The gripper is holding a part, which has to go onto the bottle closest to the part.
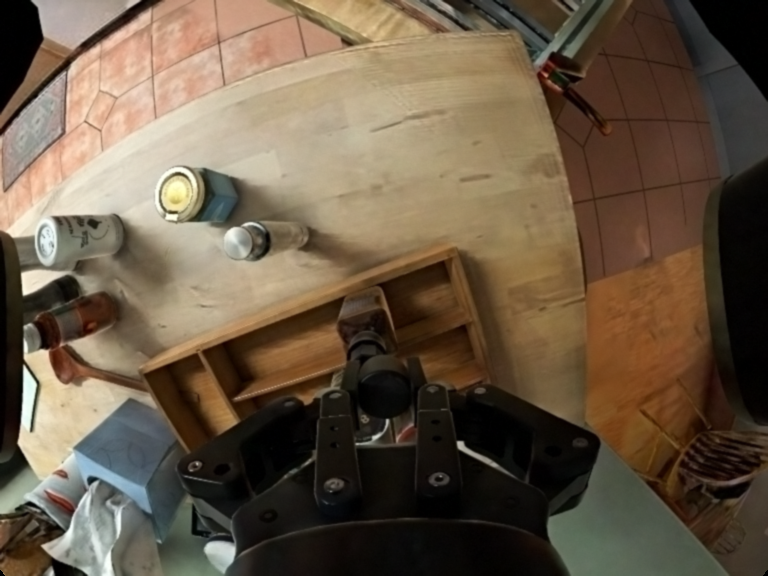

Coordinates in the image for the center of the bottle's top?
[367, 370]

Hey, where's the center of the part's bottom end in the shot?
[383, 377]

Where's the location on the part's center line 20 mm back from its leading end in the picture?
[384, 395]

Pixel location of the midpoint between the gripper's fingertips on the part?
[383, 375]

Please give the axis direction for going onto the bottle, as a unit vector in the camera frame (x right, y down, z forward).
[-0.04, -0.19, 0.98]

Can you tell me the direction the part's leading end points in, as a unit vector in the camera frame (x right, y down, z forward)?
[-0.03, -0.18, 0.98]

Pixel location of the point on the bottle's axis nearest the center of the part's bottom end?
[367, 384]

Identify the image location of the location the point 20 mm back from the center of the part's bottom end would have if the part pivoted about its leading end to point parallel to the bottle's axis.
[385, 395]

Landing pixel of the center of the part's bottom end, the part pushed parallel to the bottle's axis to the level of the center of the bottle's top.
[382, 364]

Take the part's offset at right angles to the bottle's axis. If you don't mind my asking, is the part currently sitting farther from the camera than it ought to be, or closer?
closer

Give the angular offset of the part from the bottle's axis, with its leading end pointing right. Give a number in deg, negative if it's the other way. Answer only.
1

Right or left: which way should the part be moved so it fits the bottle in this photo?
left

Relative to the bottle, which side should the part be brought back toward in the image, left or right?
Left
